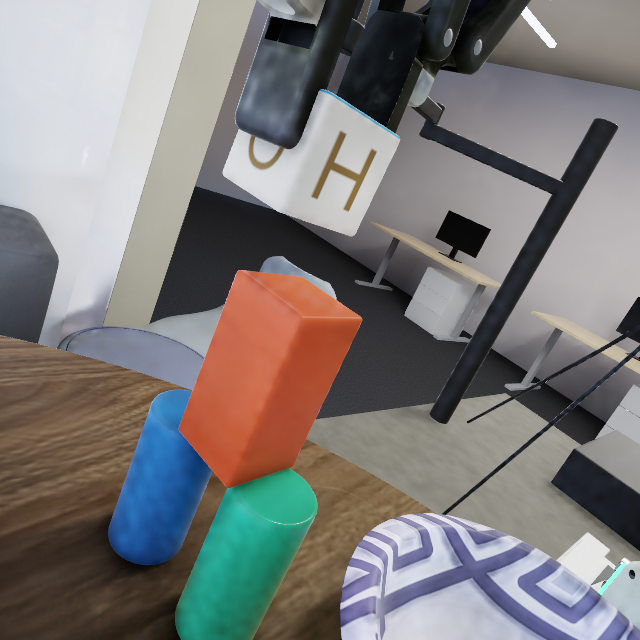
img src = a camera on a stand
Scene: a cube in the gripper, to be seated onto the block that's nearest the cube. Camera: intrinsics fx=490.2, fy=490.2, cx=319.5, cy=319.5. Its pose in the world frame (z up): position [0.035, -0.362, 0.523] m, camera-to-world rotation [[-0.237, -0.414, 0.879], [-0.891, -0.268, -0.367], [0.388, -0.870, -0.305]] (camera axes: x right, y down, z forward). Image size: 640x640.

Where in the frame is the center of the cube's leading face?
(288, 207)

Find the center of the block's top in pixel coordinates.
(302, 293)

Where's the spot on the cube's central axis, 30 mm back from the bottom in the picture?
(332, 104)

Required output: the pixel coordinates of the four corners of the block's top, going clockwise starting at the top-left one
(235, 267), (302, 275), (365, 318), (302, 317)

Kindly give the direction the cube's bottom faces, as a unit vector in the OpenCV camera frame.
[-0.42, 0.86, 0.28]

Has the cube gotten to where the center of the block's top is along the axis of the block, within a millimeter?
No

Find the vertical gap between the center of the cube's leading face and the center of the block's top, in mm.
21.8 mm

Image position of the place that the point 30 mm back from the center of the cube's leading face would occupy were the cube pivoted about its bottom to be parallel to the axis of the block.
(328, 103)

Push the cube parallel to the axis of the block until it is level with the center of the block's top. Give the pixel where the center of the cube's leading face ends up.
(261, 274)

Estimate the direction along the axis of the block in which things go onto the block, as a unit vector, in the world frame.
[0.00, 0.00, -1.00]

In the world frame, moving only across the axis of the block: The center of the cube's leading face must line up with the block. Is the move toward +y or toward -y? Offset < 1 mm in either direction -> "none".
-y

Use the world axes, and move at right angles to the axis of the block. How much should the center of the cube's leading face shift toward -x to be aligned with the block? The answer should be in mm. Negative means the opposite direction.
+6.5

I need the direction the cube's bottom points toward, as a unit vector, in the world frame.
[-0.01, 0.04, -1.00]

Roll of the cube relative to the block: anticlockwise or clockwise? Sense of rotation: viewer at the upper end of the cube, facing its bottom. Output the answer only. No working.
Clockwise

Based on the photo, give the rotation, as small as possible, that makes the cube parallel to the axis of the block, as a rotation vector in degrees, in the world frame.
[-2, -1, 0]

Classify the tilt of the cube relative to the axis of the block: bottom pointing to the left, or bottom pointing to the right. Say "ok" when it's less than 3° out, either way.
ok

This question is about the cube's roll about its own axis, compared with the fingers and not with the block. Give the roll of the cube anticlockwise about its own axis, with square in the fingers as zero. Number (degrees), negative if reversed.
-6.3

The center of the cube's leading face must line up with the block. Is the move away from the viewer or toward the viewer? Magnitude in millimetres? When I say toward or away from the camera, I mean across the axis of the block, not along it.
Toward, 2.8 mm
